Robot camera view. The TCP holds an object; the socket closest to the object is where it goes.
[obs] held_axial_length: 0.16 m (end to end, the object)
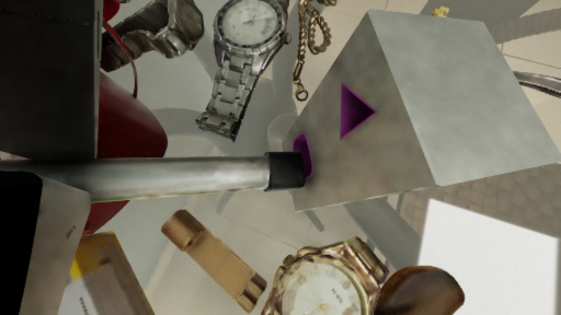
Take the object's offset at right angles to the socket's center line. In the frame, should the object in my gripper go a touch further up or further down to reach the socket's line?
up
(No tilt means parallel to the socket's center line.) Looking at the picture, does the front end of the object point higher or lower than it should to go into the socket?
lower
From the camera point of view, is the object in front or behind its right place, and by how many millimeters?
Behind, 4 mm
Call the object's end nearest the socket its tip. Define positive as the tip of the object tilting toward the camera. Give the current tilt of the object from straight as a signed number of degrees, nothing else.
-5.1
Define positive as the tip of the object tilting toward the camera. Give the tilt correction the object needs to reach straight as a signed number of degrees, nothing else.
5.1
